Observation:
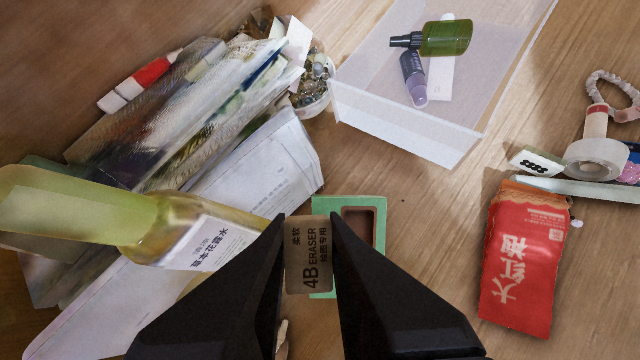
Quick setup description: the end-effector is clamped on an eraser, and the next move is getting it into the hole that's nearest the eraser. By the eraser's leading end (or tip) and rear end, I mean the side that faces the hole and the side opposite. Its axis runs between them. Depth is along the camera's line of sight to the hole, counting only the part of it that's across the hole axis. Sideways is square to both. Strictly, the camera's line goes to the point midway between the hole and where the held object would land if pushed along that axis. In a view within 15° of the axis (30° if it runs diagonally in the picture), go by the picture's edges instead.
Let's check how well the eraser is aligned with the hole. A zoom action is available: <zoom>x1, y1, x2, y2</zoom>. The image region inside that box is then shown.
<zoom>200, 130, 430, 360</zoom>
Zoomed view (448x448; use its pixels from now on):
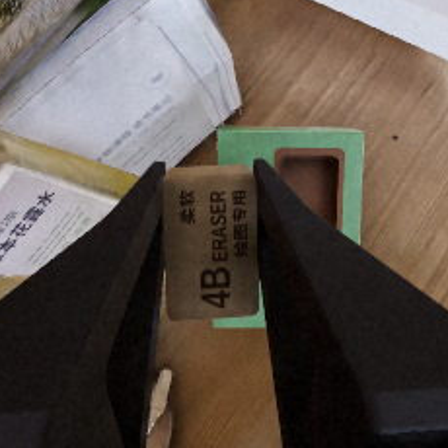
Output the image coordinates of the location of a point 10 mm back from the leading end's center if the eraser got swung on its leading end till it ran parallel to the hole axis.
(210, 243)
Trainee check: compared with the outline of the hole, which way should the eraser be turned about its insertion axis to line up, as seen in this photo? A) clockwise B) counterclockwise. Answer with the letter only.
A
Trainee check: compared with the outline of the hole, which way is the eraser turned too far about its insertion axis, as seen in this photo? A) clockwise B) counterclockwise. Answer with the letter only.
B
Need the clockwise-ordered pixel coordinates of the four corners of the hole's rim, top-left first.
(279, 155), (339, 156), (335, 247), (276, 247)
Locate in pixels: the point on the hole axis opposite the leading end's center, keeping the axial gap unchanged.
(348, 257)
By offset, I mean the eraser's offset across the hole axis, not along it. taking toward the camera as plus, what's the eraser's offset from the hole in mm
+23 mm
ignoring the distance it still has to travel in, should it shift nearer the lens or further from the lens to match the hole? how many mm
further from the lens, 23 mm
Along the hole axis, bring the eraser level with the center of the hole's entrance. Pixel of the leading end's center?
(212, 182)
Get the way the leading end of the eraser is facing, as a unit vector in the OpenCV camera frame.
[-0.06, -0.05, 1.00]
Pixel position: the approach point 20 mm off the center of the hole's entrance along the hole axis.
(319, 217)
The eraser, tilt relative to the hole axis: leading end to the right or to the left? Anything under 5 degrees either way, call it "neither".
neither
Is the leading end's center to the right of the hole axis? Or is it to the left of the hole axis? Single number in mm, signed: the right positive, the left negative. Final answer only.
-35
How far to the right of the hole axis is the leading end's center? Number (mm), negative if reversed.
-35
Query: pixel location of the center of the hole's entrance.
(307, 202)
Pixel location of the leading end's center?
(211, 230)
